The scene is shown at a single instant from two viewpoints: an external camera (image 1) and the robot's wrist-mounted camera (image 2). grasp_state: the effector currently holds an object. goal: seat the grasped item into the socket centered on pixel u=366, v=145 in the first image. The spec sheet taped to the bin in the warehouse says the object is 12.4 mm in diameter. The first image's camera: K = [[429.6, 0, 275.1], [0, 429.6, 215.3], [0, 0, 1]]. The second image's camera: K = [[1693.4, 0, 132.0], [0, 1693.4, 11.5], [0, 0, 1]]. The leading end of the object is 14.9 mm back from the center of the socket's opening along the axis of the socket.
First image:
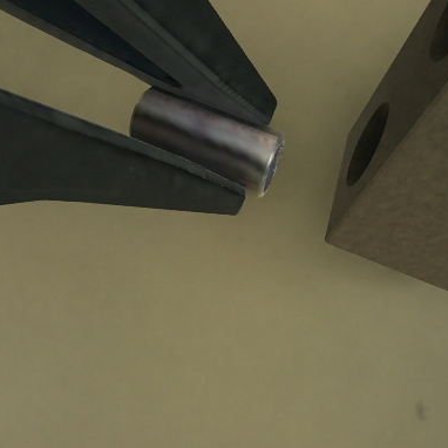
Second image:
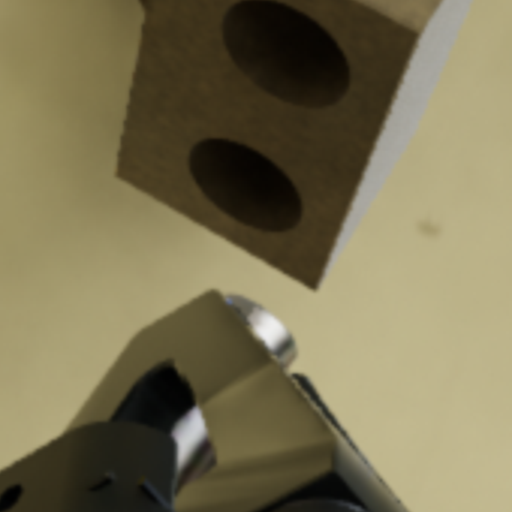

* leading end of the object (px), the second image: (259, 324)
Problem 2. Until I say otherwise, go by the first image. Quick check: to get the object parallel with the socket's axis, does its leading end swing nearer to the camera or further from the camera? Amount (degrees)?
further, 8.7°
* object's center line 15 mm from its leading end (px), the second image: (189, 416)
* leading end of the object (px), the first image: (274, 166)
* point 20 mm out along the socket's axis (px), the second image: (168, 297)
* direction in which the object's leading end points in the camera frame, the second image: [0.60, -0.67, 0.44]
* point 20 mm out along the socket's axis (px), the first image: (268, 103)
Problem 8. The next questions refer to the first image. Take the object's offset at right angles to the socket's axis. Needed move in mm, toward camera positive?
-5.7 mm
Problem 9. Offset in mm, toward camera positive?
5.7 mm
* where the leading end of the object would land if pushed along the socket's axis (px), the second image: (312, 240)
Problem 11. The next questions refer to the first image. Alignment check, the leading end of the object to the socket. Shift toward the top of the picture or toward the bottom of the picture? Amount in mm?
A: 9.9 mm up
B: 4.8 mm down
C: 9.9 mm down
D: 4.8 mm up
A
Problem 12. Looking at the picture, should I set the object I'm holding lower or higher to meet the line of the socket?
higher
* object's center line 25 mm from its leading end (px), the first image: (145, 116)
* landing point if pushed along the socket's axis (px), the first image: (350, 197)
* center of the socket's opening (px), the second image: (244, 185)
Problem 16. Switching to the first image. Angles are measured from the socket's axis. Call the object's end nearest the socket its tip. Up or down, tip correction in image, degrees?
Down 1.6°
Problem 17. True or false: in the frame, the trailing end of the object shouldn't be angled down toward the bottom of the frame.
True
